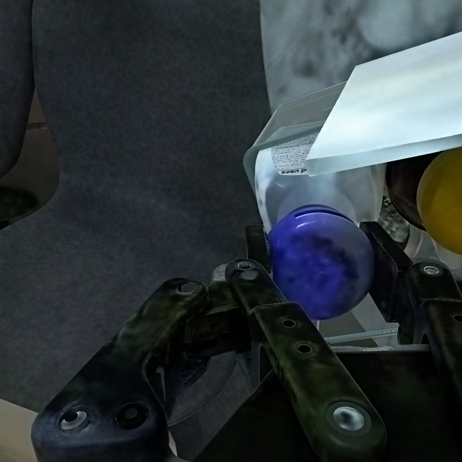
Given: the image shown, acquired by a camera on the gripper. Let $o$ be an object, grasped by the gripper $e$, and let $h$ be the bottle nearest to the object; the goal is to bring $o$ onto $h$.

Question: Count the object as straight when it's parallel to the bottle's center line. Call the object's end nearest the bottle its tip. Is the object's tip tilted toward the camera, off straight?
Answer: No.

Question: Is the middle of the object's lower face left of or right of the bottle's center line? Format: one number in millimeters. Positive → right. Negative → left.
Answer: 0.1

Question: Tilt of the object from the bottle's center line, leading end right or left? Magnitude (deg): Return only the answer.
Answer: left, 12°

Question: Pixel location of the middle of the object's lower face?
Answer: (313, 257)

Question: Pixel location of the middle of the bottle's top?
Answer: (314, 237)

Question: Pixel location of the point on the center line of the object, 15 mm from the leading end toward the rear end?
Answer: (321, 273)

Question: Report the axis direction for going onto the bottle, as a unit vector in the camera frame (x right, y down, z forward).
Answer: [0.21, -0.46, 0.86]

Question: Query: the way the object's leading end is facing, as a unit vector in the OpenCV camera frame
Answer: [0.00, -0.29, 0.96]

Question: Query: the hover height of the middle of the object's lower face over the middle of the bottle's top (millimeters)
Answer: 16.6 mm

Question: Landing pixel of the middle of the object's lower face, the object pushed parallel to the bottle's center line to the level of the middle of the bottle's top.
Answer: (315, 237)

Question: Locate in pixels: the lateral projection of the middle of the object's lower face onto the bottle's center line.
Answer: (312, 258)
